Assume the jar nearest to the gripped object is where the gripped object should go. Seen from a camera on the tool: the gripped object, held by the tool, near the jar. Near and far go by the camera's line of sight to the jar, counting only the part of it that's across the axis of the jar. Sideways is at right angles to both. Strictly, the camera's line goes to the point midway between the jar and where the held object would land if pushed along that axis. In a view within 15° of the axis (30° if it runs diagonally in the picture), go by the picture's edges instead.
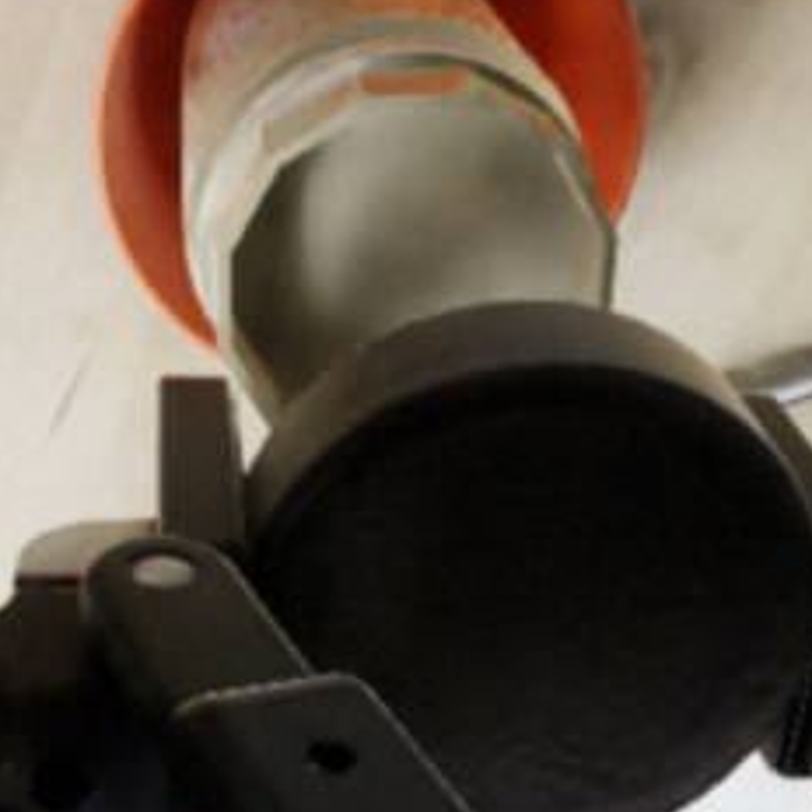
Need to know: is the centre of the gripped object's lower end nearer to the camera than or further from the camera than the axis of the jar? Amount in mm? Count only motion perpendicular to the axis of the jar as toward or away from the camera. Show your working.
Leading end at (498, 551), jar at (416, 293)
Gap along the axis ≈ 35.7 mm
Pushed straight on, it lands at (436, 389)
Its miss has a component of 95.8 px further from the camera
Scale that way ≈ 8.59 px/mm
Offset = 95.8 / 8.59 = 11.2 mm
So: 11.2 mm further
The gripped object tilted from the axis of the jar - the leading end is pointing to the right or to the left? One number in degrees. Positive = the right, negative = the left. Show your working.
Leading end at (498, 551)
10 mm back along its center line: (519, 609)
If it were straight, that would be at (520, 609)
The difference has a component of 1.5 px to the left
At about 12.01 px/mm, that's 1.5 / 12.01 = 0.1 mm
Its tail end leans asin(0.1 / 10) = 1° that way, so its leading end points to the right
So: 1
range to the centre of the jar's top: 17.7 cm
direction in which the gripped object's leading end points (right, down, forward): [-0.03, -0.50, 0.86]
